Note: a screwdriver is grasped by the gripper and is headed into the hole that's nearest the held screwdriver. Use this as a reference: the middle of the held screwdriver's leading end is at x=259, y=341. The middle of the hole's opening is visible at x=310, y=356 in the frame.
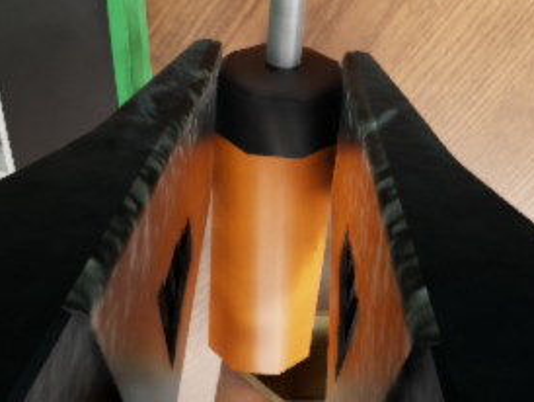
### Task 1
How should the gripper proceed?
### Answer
Tilt the screwdriver's rear end 6 deg left, pivoting on its leading end. Shift the screwdriver 0.9 cm right and 0.3 cm toward the camera. Then guide it straight in.
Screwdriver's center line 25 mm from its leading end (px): x=267, y=248
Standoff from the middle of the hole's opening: 0.2 cm
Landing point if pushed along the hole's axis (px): x=260, y=346
